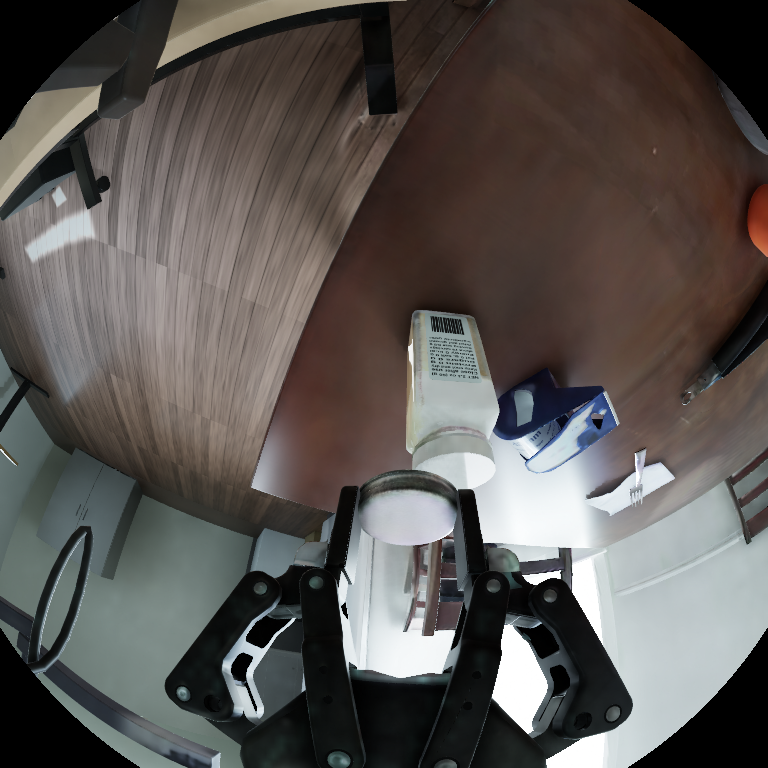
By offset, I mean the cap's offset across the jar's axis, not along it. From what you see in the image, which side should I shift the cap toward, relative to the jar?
The right
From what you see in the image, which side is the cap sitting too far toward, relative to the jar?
The left
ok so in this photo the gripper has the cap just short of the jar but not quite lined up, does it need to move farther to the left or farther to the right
farther to the right
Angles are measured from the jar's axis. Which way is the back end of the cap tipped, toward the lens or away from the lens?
Toward the lens
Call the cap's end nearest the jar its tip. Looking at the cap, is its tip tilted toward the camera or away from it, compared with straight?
away
